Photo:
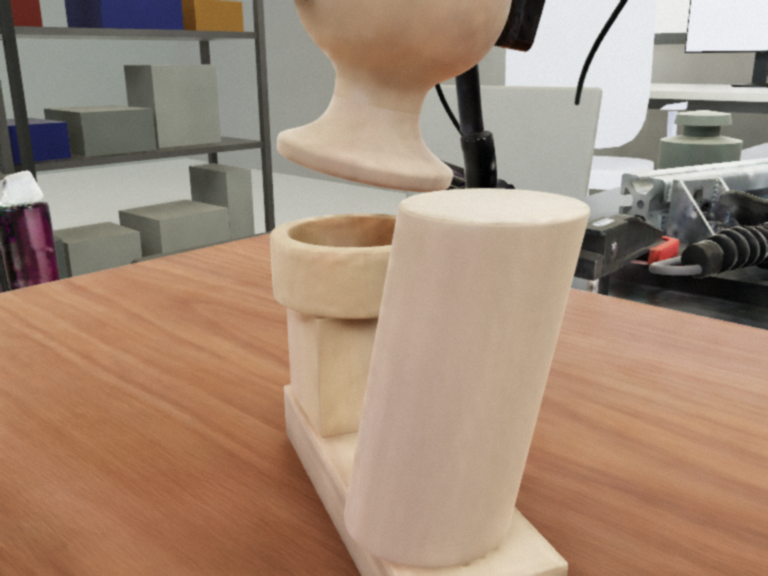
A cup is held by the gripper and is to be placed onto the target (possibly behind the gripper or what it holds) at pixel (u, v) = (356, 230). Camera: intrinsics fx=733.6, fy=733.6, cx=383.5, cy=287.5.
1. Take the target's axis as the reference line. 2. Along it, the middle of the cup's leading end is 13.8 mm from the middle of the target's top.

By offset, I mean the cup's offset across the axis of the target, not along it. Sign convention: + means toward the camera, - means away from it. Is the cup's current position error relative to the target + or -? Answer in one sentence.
The error is -.

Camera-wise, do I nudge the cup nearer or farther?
nearer

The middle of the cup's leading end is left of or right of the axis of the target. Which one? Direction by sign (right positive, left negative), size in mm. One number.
1.8

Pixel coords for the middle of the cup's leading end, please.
(363, 169)

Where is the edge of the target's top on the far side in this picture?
(356, 212)

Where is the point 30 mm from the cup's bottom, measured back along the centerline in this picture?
(391, 37)

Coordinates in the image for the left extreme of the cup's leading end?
(276, 150)

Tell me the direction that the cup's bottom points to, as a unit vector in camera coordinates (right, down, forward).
[-0.22, 0.93, 0.30]

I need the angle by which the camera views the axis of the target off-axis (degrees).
77°

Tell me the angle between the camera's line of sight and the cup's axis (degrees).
81°

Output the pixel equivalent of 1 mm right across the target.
4.2

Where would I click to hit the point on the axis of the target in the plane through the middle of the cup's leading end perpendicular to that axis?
(355, 171)

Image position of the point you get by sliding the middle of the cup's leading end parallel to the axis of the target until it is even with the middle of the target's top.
(364, 226)

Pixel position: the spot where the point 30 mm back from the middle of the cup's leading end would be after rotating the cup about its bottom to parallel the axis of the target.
(361, 34)
